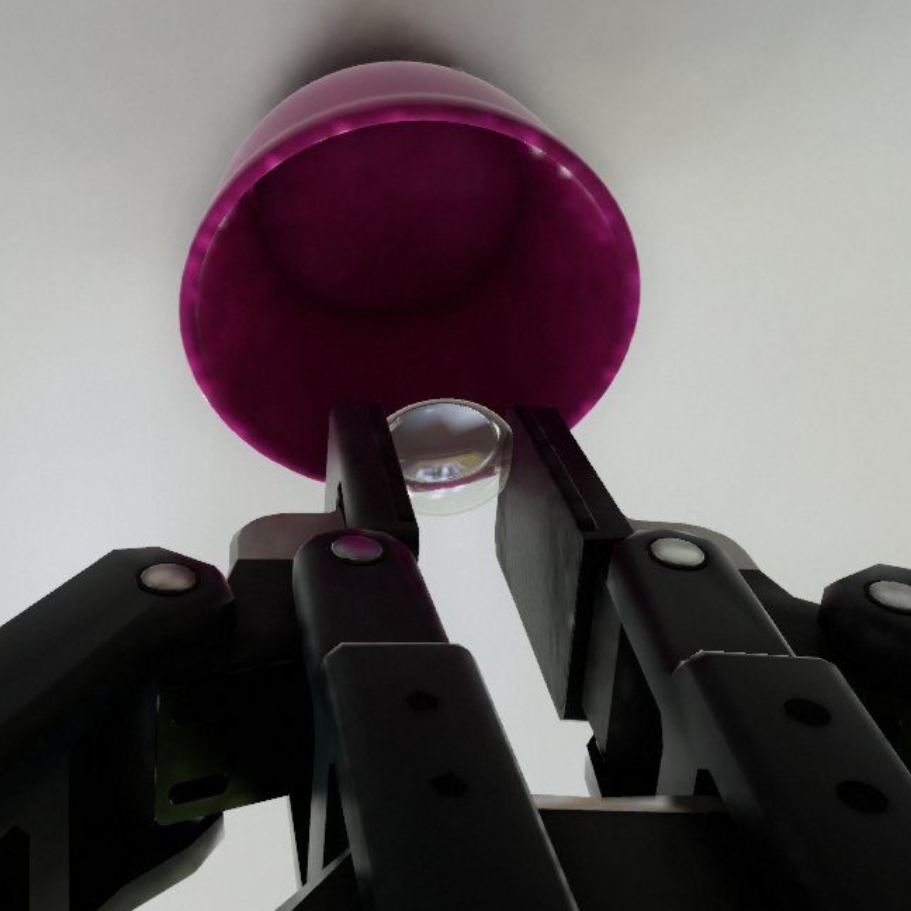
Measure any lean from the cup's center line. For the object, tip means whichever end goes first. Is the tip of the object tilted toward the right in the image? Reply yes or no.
yes
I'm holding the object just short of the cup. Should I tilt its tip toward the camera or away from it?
Away from the camera.
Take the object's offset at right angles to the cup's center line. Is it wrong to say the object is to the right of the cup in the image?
No
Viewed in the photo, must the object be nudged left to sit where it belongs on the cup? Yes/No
Yes
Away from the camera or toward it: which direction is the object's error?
Away from the camera.
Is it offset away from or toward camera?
Away
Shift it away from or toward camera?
Toward
